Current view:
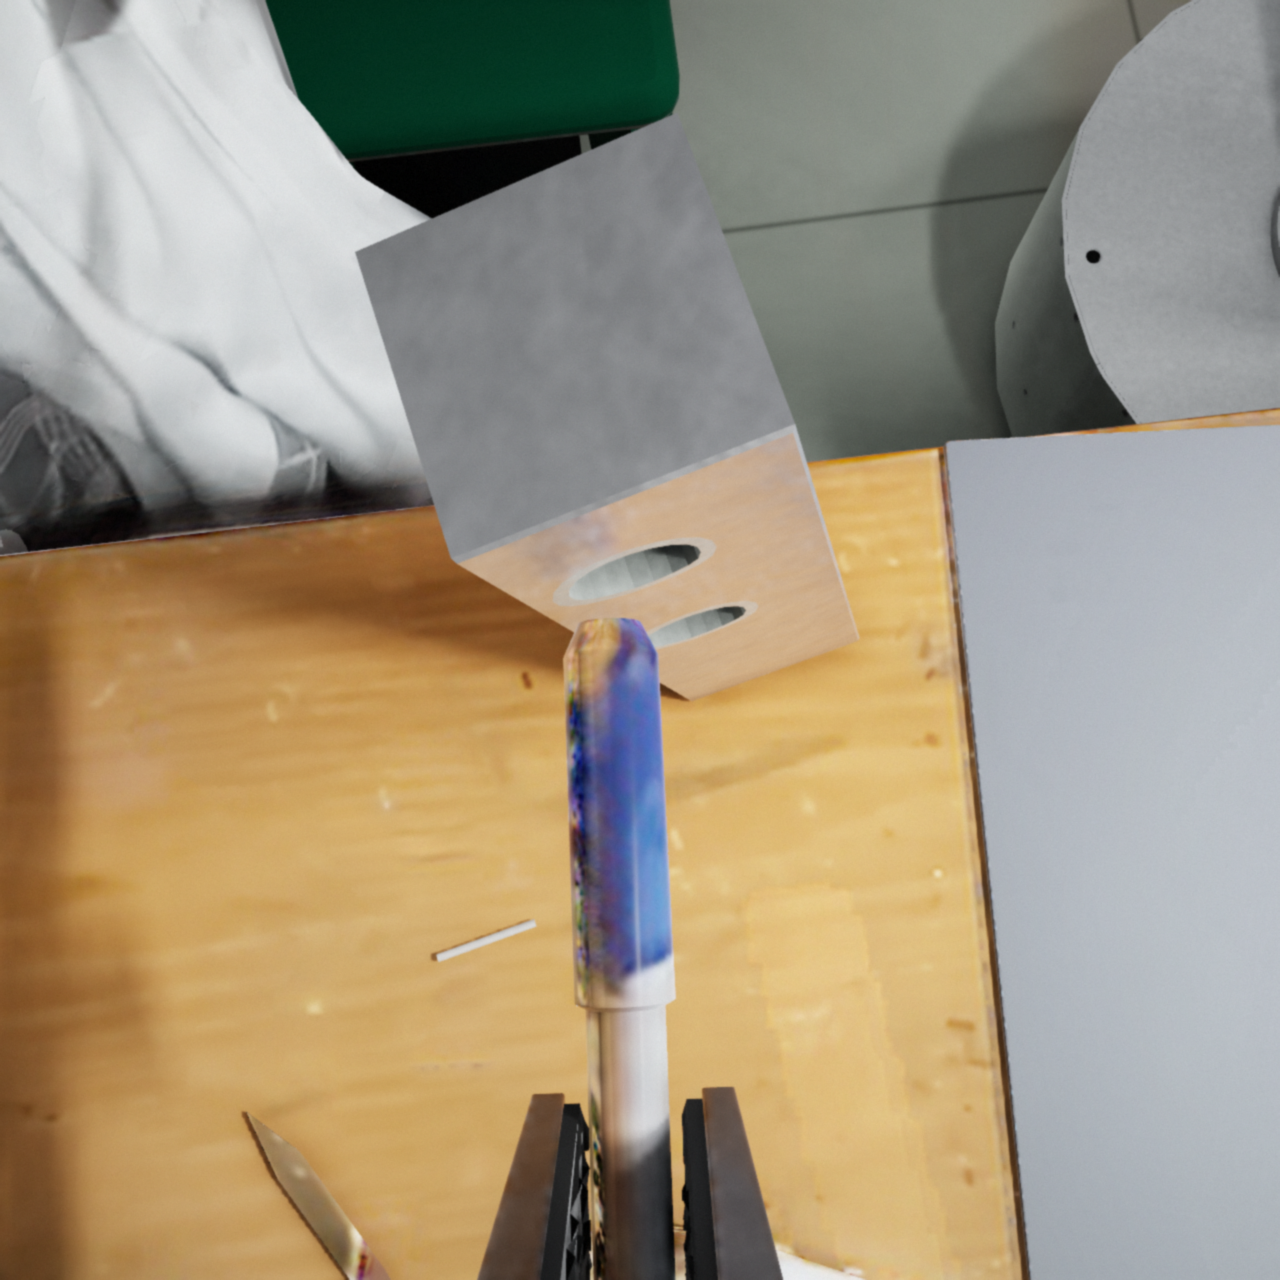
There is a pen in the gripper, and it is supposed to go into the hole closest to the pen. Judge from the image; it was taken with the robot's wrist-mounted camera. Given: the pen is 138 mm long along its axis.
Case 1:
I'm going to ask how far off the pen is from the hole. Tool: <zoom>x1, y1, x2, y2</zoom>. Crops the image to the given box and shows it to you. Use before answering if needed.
<zoom>400, 490, 920, 1010</zoom>
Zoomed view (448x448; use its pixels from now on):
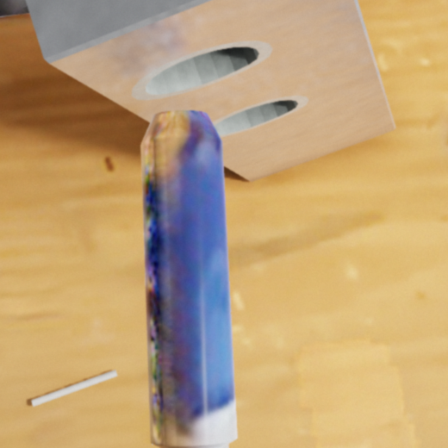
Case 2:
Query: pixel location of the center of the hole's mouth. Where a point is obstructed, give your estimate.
[202, 71]
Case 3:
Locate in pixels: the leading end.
[180, 113]
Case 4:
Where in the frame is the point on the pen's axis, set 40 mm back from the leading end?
[190, 393]
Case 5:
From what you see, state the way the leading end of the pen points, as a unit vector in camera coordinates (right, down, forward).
[-0.04, -0.99, 0.12]
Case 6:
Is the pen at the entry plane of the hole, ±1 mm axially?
no
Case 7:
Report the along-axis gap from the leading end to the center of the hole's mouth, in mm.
5 mm
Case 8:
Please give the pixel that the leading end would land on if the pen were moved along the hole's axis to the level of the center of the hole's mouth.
[170, 81]
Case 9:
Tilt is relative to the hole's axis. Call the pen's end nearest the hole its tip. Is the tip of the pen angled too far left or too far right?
Too far right
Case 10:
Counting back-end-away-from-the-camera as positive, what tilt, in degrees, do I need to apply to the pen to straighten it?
-4 degrees
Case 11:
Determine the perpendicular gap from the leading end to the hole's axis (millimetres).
5 mm
